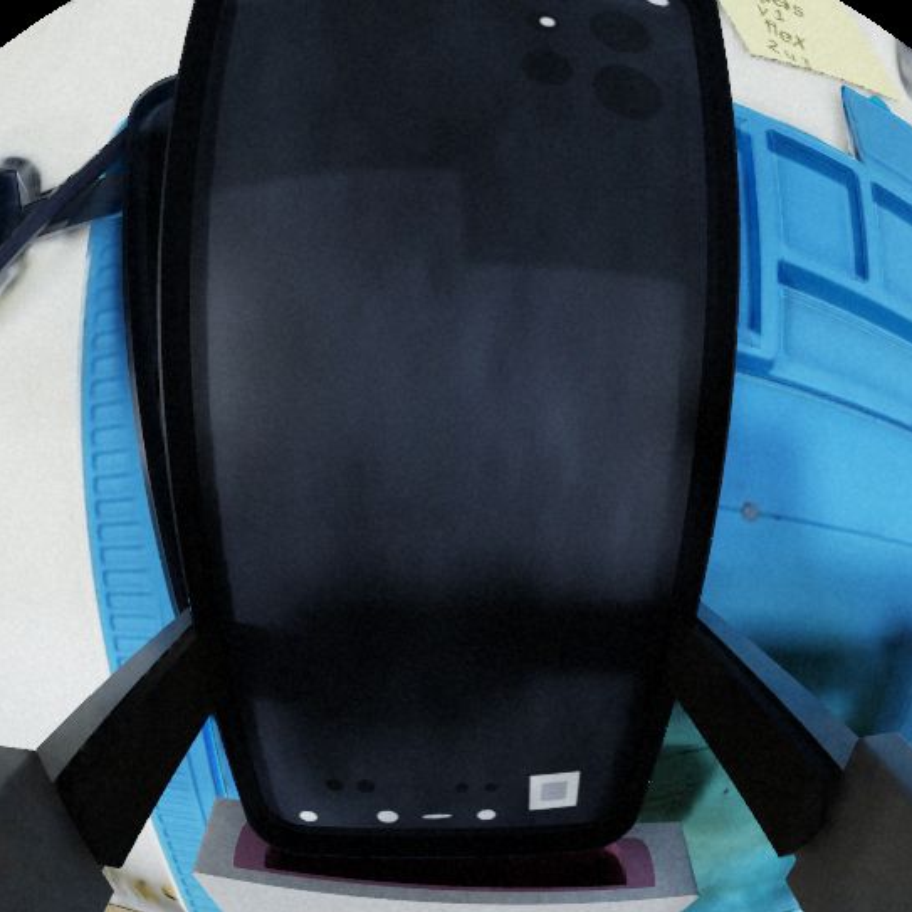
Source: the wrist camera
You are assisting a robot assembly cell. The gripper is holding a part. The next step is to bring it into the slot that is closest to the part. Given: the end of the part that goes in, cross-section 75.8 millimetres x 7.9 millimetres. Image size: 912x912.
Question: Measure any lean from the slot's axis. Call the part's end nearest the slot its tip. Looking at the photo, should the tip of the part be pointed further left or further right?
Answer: It should be pointed further left.

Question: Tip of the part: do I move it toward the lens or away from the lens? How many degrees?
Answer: Away from the lens, 12°

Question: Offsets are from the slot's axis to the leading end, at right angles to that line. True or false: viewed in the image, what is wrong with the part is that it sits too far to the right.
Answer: False

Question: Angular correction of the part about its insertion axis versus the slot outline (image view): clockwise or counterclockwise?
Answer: clockwise
